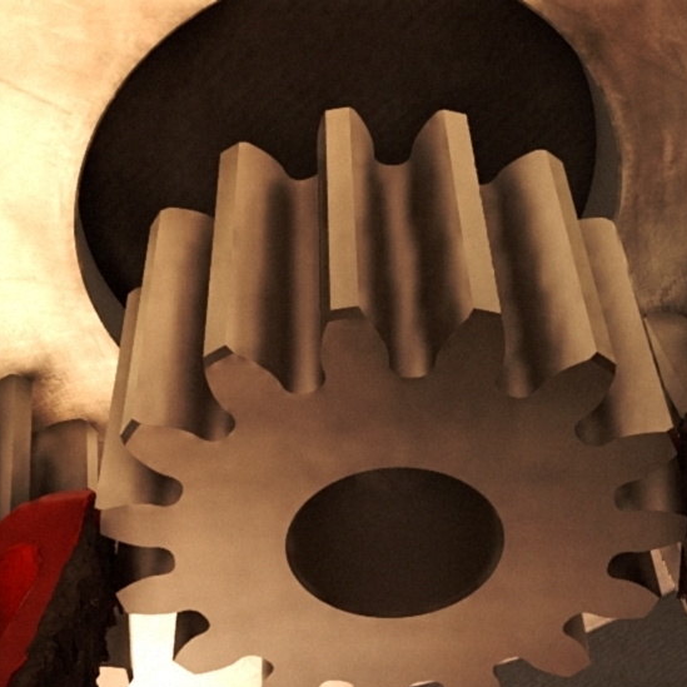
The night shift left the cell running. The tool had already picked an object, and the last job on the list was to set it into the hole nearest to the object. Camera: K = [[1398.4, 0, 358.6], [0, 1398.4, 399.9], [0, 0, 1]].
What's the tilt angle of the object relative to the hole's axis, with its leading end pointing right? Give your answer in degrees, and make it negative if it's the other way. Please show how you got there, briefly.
Leading end at (379, 325)
20 mm back along its center line: (391, 491)
If it were straight, that would be at (426, 484)
The difference has a component of 35.2 px left
At about 13.49 px/mm, that's 35.2 / 13.49 = 2.6 mm
Its tail end leans asin(2.6 / 20) = 7° that way, so its leading end points right
Answer: +7

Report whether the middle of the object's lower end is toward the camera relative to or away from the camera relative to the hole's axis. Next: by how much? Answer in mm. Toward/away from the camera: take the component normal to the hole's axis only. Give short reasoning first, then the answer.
Leading end at (379, 325), hole at (354, 227)
Gap along the axis ≈ 14.7 mm
Pushed straight in, it lands at (353, 232)
Its miss has a component of 4.3 px away from the camera
Scale that way ≈ 9.01 px/mm
Offset = 4.3 / 9.01 = 0.5 mm
Answer: away, 0.5 mm
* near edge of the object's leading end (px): (317, 109)
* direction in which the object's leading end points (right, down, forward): [-0.03, -0.65, 0.76]
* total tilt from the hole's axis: 8 deg
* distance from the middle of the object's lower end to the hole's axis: 0.6 mm
